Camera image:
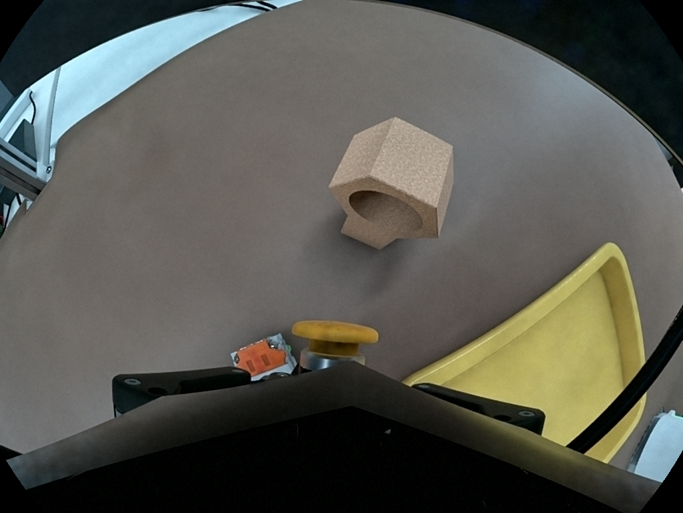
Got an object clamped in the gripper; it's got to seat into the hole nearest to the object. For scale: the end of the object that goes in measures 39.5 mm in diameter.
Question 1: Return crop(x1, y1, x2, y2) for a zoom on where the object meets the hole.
crop(210, 100, 530, 420)
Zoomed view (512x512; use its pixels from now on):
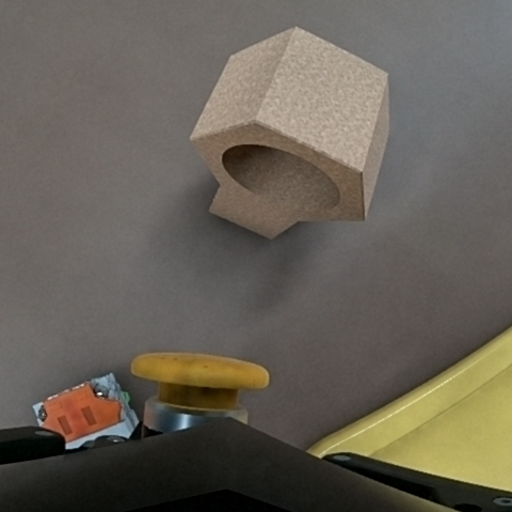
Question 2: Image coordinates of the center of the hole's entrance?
(280, 180)
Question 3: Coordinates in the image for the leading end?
(201, 354)
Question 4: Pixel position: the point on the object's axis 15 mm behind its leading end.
(196, 405)
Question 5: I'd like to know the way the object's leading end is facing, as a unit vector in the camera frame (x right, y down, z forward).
[0.09, -0.97, 0.22]
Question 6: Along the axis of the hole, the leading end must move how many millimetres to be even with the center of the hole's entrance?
65 mm
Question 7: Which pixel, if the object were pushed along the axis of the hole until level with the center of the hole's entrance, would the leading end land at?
(279, 161)
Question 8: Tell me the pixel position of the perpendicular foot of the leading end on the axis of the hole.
(209, 356)
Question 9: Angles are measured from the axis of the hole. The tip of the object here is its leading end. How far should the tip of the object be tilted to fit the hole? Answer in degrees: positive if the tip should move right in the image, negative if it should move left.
+17°
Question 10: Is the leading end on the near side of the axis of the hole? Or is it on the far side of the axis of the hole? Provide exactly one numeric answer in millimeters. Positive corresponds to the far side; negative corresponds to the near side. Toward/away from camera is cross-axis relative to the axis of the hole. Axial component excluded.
-14
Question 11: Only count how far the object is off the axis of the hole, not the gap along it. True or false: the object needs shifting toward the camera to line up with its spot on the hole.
False
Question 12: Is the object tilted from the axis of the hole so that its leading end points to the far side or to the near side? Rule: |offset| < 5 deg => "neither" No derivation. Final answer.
neither
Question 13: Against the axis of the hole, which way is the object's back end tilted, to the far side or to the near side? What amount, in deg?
Far side, 1 deg
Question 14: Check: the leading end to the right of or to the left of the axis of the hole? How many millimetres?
Left, 3 mm
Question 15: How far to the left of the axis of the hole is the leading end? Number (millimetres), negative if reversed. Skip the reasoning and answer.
3
